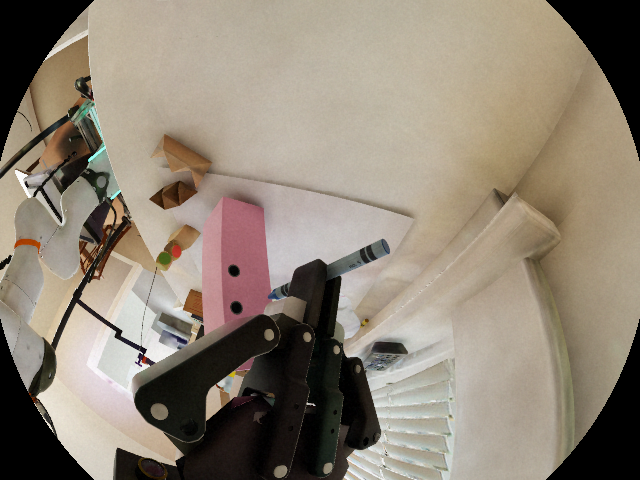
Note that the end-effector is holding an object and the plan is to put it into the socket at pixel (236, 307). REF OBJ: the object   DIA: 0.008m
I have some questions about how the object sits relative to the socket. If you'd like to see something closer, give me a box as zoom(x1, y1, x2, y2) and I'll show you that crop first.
zoom(190, 250, 290, 350)
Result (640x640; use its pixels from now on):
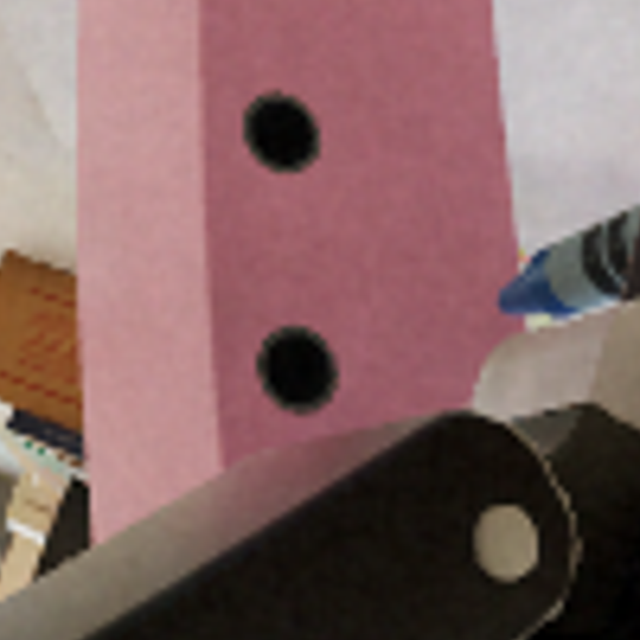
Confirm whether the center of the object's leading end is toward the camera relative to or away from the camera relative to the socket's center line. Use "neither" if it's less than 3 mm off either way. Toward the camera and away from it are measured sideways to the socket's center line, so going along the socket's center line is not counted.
Away
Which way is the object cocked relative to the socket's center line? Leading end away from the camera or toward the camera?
Toward
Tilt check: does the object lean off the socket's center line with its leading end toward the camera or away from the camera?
Toward
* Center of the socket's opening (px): (298,369)
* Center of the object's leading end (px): (503,304)
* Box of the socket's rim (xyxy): [264, 334, 330, 405]
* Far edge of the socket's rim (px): (327,357)
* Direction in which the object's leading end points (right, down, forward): [-0.74, 0.41, 0.54]
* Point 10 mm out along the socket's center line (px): (332,355)
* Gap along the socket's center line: 29.3 mm
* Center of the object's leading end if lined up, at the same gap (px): (409,322)
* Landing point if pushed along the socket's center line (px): (383,353)
